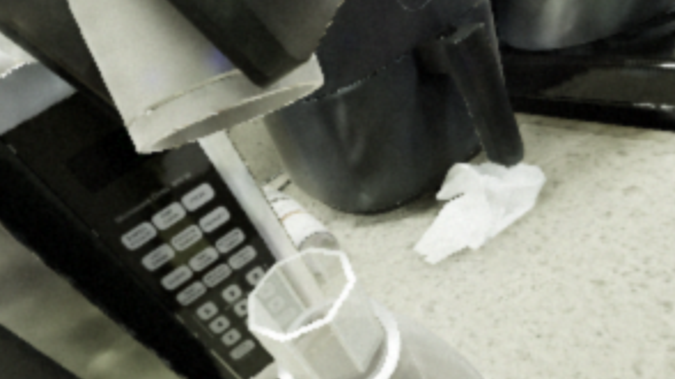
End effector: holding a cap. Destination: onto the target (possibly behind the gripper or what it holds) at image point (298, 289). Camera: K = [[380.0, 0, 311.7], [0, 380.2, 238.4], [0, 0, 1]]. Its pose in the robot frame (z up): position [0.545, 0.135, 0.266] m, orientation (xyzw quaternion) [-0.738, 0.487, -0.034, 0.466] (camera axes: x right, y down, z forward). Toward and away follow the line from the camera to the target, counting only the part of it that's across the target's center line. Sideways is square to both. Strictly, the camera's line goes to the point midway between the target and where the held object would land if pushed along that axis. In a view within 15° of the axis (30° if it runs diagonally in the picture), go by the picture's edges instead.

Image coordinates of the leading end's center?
[236, 120]
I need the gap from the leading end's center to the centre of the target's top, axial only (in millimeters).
37.1
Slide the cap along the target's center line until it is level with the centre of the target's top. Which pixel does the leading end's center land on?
[324, 273]
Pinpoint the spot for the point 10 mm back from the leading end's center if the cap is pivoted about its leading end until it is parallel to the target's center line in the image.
[201, 60]
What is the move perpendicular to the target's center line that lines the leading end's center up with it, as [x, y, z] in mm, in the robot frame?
[-5.3, 3.6, 0.0]
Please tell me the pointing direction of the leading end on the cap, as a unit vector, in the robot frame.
[-0.29, -0.20, -0.94]
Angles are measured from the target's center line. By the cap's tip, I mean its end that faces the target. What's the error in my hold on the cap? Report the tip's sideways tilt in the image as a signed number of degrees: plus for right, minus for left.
-7.4°
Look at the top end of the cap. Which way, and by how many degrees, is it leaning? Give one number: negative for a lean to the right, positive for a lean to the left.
-7.4°
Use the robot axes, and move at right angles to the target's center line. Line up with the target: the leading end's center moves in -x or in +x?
-x
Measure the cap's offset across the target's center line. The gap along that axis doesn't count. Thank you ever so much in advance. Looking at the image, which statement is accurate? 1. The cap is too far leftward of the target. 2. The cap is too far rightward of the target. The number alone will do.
2
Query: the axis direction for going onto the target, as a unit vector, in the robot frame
[0.00, 0.00, -1.00]
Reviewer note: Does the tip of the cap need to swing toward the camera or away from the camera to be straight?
The tip needs to swing 19.2° away from the camera.
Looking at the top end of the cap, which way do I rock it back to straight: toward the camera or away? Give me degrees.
Toward the camera, 19.2°
